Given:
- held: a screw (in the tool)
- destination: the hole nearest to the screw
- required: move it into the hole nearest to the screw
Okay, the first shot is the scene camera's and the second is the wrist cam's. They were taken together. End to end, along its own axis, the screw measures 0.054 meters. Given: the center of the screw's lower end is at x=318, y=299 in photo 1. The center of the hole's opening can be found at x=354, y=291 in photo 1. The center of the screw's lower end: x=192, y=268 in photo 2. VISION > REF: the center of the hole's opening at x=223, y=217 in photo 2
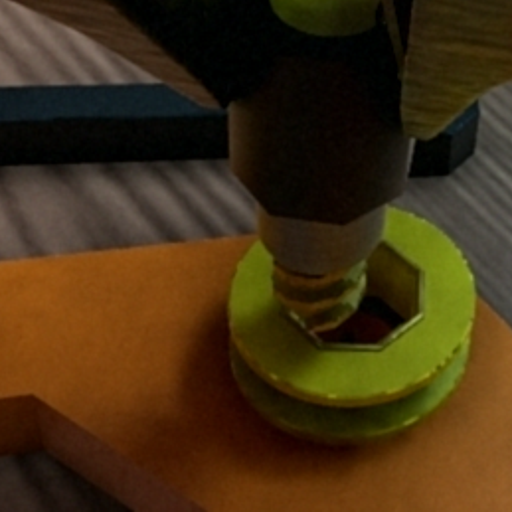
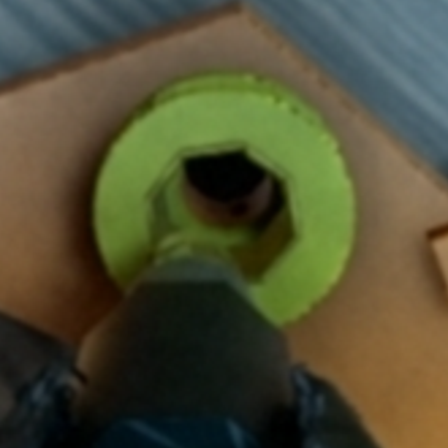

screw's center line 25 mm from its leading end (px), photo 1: x=323, y=173
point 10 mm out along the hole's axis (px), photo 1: x=356, y=244
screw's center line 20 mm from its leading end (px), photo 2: x=188, y=340
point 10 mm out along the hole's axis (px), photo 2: x=222, y=246
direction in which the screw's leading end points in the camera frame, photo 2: [0.04, -0.15, 0.99]
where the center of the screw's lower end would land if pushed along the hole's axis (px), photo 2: x=193, y=256
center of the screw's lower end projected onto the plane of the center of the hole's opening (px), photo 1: x=317, y=317

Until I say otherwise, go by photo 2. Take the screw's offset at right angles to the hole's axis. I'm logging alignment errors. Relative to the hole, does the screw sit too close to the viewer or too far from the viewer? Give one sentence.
It sits too far from the viewer.

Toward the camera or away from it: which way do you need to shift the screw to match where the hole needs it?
Toward

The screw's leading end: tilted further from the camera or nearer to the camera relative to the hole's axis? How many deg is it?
0°

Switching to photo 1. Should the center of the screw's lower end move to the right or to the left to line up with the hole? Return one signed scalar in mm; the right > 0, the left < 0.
+5

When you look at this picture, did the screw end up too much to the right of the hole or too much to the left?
left
